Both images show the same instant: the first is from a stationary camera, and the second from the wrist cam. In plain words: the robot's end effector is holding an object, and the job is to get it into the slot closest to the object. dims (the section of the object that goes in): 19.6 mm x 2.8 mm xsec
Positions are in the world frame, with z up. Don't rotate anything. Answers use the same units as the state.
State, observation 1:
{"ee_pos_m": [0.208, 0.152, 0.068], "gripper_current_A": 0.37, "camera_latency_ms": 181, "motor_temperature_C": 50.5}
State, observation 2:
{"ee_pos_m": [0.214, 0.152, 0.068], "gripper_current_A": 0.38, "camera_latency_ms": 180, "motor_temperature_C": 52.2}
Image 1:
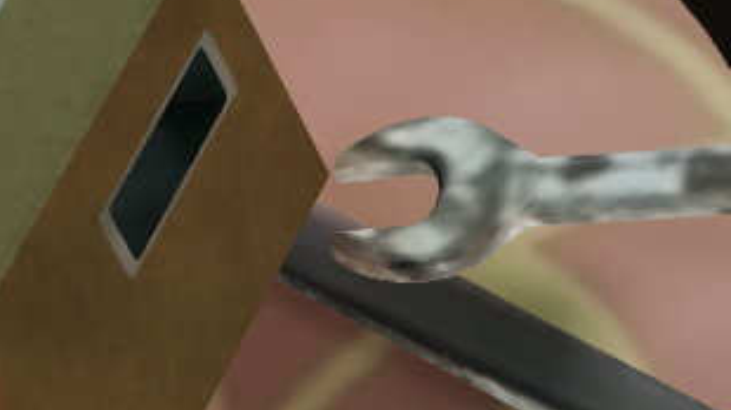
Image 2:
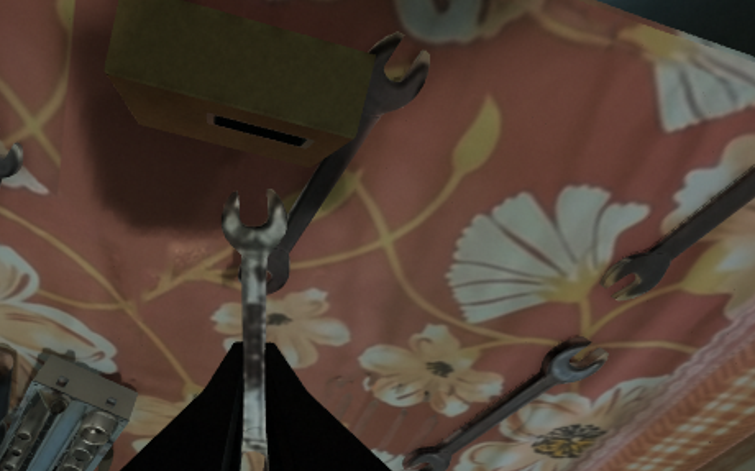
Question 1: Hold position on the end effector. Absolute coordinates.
[0.214, 0.152, 0.068]
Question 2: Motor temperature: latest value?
52.2 C
